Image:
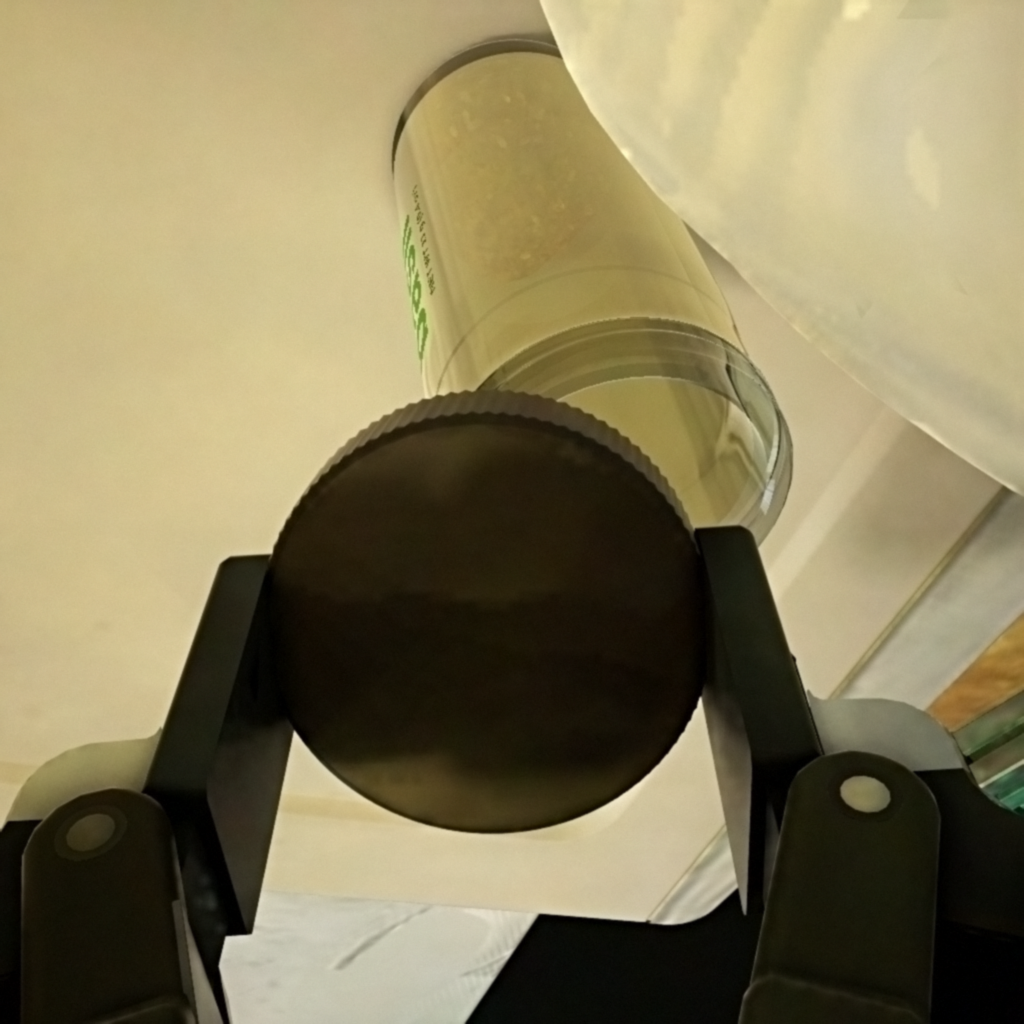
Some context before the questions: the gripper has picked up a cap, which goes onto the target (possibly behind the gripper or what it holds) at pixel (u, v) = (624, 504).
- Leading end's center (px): [491, 596]
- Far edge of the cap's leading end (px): [534, 780]
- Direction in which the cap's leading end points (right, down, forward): [0.04, -0.29, 0.96]
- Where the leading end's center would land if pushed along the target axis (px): [479, 533]

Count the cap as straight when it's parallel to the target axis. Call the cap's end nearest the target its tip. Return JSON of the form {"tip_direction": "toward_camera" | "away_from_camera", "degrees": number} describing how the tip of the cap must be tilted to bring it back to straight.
{"tip_direction": "toward_camera", "degrees": 26}

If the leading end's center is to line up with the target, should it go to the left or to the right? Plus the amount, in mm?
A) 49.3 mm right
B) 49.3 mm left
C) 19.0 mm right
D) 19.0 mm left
C

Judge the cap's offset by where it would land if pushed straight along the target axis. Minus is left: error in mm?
-19.0 mm
